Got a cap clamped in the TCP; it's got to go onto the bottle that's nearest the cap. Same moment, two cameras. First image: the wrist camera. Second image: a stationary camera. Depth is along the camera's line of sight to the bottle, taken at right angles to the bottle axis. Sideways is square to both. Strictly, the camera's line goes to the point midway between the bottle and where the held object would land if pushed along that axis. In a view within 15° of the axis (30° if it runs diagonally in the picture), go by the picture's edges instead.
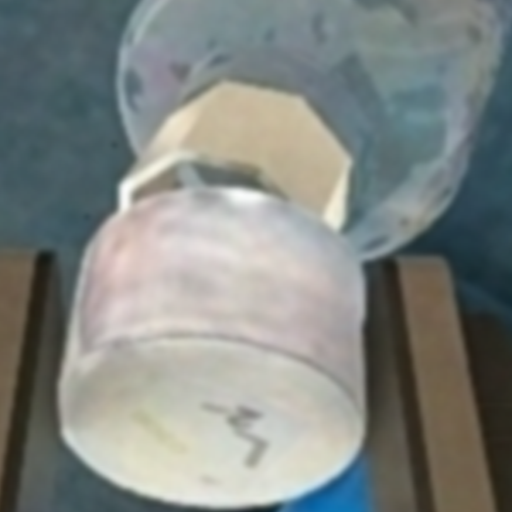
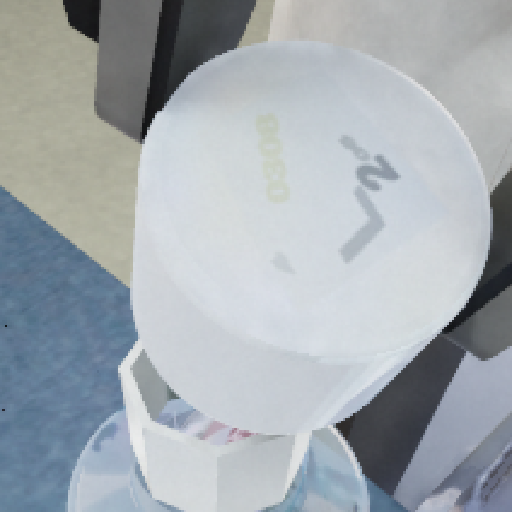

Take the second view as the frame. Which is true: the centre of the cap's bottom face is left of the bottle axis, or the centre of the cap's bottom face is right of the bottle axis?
right

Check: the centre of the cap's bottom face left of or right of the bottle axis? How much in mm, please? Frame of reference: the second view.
5.4 mm right

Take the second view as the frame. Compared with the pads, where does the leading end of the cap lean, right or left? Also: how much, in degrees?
4.5° right

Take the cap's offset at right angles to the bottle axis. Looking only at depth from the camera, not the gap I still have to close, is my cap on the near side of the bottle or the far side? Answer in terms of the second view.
It's on the far side.

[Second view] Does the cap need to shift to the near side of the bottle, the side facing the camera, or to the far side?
near

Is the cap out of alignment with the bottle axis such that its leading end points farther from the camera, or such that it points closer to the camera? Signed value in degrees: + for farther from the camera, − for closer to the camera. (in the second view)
16.3

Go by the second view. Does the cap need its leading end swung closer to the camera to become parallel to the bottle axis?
yes

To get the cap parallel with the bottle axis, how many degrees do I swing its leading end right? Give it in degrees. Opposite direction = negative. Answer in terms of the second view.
9.3

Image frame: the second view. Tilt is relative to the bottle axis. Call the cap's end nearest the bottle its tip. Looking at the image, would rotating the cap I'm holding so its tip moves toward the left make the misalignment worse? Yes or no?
Yes
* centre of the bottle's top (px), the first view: [212, 242]
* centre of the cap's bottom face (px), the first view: [224, 277]
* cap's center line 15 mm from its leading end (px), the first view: [213, 383]
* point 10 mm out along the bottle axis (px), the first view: [185, 289]
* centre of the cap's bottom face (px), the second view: [268, 309]
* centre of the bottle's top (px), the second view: [220, 369]
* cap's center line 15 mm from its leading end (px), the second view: [304, 230]
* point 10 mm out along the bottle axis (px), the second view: [222, 312]
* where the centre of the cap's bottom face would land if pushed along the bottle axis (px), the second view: [261, 366]
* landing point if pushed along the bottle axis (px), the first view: [249, 231]
